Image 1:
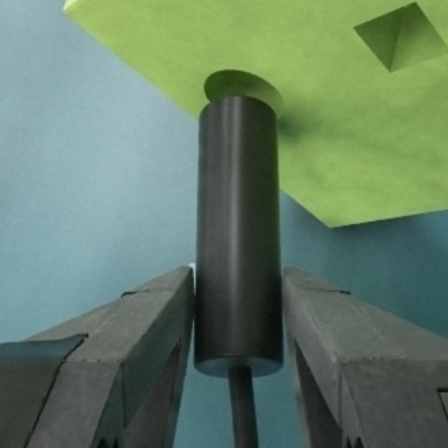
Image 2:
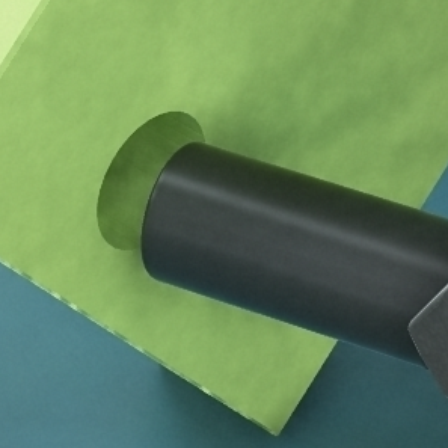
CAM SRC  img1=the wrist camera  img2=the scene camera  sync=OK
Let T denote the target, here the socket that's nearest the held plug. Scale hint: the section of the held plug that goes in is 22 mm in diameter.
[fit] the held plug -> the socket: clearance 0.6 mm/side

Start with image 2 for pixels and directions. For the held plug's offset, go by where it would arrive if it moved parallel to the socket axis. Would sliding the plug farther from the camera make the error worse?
Yes

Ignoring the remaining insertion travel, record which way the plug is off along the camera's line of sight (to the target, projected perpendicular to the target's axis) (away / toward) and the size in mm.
Away, 1 mm

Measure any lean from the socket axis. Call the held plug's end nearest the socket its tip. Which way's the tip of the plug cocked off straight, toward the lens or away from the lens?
Toward

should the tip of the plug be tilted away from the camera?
yes

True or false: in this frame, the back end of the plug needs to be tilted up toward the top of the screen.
False

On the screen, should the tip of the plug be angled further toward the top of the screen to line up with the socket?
Yes

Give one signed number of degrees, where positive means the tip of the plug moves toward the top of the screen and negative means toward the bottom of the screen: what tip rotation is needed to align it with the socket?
12

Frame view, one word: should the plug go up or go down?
up

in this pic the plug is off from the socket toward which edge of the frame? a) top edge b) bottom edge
b

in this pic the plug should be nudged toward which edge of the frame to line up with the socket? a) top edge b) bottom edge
a
